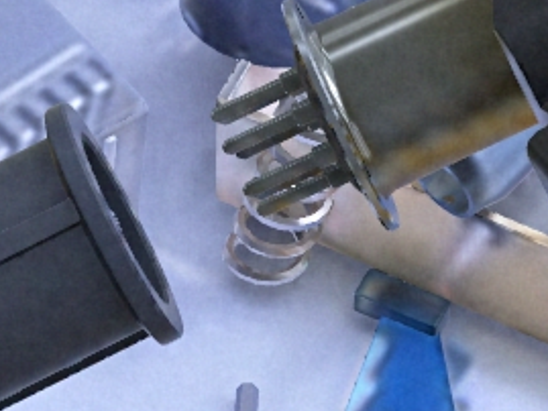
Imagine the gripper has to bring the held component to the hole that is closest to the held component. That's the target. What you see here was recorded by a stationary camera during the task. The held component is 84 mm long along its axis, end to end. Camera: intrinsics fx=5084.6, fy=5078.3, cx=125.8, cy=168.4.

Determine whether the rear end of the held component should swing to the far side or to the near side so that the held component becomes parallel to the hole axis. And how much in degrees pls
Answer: 1 degree to the far side

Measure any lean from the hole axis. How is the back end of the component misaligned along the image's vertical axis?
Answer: Tilted down

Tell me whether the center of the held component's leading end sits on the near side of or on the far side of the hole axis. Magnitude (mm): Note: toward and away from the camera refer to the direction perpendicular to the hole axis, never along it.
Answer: Hard to tell from this view: probably between 5.0 mm to the near side and 6.0 mm to the far side. A closer look or another angle would help.

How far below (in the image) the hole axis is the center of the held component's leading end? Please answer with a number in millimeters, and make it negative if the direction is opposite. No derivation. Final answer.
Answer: 0.0

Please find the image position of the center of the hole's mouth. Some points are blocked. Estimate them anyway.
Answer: [124, 218]

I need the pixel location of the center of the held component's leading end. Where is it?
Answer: [235, 163]

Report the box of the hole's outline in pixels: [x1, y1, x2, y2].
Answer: [81, 134, 166, 302]

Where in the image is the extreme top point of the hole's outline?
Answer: [82, 134]

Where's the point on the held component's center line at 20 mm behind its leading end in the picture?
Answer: [395, 88]

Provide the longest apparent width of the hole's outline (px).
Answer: 186

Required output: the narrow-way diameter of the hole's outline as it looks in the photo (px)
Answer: 18

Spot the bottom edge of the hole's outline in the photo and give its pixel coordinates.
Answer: [166, 302]

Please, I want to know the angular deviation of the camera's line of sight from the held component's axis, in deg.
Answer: 85

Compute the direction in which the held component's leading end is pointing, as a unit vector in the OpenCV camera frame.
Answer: [-0.90, 0.42, 0.11]

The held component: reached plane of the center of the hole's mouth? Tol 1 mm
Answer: no

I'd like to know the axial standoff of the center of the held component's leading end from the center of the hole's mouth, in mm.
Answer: 14.1

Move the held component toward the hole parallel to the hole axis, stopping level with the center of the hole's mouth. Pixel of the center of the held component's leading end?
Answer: [124, 218]
